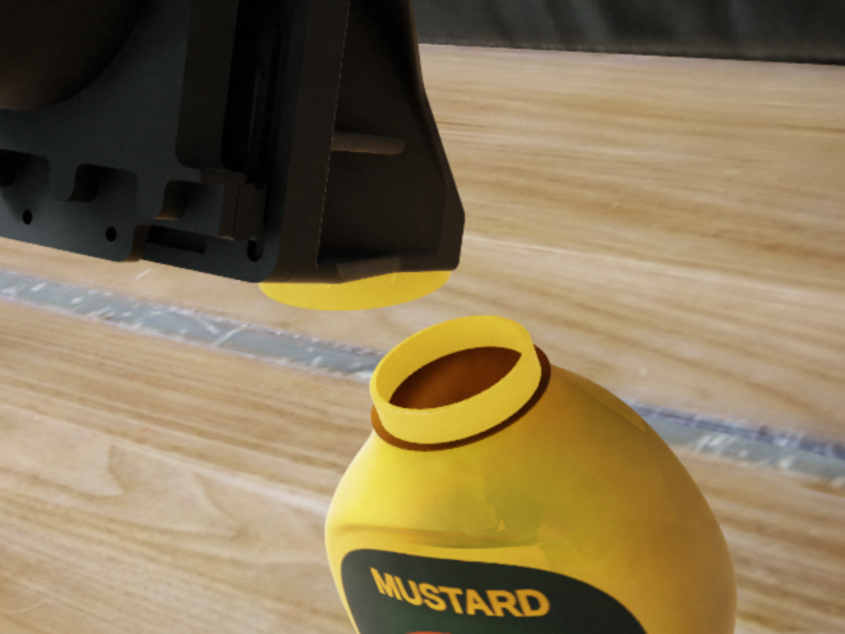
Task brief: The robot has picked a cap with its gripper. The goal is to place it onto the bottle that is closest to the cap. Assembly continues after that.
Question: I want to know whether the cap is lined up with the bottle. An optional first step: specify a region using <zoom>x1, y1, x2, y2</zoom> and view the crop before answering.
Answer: <zoom>200, 50, 640, 490</zoom>
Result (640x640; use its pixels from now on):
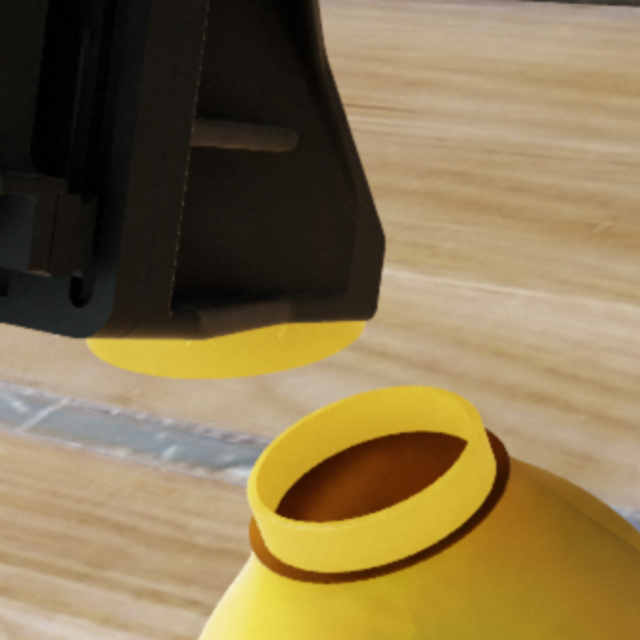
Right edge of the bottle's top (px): (479,409)
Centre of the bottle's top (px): (362,454)
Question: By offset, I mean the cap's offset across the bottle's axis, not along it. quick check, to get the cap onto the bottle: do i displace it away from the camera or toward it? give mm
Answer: toward the camera, 8.9 mm
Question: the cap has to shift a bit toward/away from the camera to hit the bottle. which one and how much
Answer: toward, 8.9 mm
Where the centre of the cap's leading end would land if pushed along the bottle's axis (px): (274,455)
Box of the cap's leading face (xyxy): [86, 282, 365, 379]
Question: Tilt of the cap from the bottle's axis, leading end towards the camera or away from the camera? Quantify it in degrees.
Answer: 6° towards
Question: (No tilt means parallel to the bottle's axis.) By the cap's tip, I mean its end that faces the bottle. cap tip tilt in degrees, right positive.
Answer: -16
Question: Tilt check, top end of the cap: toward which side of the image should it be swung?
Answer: Left
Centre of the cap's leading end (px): (225,328)
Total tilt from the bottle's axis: 17°
